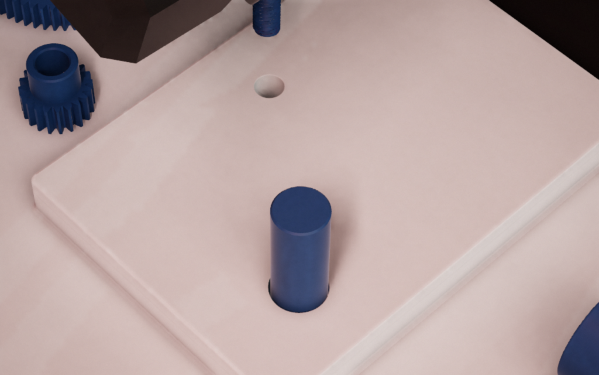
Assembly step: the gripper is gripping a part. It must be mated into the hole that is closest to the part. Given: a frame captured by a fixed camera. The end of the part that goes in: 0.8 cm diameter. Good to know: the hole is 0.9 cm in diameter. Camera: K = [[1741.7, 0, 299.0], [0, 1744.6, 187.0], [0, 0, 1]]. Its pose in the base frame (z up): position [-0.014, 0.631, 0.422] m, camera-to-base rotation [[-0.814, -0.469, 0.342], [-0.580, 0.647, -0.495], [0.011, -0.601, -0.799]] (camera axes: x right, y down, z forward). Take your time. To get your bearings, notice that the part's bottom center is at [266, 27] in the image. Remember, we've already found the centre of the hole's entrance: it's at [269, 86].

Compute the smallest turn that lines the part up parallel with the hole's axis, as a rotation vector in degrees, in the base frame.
[-5, -3, 0]

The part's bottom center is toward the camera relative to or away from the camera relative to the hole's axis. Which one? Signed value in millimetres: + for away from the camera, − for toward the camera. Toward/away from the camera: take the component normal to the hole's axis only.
1.7

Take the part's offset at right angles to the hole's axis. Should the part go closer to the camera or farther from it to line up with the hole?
Closer

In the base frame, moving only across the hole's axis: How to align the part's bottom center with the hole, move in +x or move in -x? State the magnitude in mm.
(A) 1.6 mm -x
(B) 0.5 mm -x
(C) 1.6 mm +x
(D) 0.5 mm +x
A

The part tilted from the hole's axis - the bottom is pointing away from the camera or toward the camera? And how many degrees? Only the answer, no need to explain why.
toward, 6°

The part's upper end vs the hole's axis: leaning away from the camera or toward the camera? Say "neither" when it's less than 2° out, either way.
away

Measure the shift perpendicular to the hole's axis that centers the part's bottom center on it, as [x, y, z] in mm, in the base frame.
[-1.6, 1.0, 0.0]

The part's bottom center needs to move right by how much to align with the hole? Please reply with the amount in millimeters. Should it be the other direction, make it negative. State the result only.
0.7

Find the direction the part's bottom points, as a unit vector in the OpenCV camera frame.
[-0.02, 0.68, 0.73]

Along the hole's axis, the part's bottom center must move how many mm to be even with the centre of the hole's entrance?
24.1 mm

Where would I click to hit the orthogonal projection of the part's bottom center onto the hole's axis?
[269, 32]

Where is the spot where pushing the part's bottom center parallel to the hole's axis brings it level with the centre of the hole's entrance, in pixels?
[266, 81]
